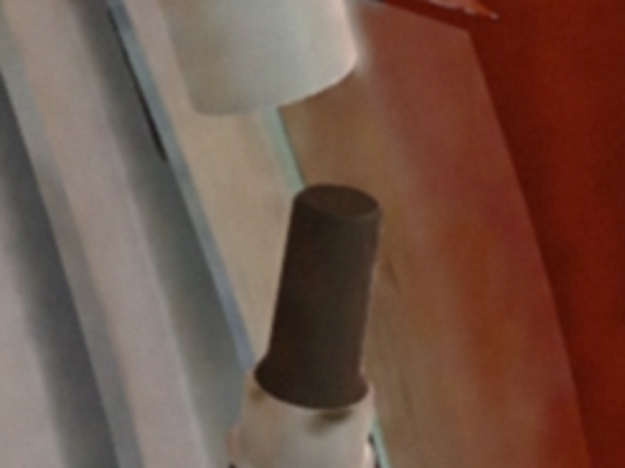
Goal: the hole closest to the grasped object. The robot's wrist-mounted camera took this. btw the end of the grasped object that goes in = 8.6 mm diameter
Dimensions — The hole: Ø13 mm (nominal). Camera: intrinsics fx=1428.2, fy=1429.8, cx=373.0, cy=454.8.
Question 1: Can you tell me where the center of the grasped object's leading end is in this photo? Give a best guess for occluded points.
(339, 199)
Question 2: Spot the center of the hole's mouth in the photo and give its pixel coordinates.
(273, 82)
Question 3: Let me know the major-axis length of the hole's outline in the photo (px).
152 px
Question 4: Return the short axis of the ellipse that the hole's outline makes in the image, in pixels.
39 px
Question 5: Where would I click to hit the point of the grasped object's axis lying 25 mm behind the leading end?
(303, 434)
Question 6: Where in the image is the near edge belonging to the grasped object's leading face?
(343, 218)
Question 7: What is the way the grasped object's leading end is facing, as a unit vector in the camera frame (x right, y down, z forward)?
[0.15, -0.84, -0.53]
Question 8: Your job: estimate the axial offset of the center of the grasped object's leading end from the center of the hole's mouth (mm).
12 mm
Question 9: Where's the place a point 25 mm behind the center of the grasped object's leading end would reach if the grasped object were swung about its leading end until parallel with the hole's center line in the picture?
(408, 433)
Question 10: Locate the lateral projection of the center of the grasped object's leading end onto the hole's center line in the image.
(312, 207)
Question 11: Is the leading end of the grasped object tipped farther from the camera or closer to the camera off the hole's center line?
Closer
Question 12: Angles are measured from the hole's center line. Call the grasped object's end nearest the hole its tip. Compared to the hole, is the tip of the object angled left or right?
Right.
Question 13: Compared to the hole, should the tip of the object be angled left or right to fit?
Left.
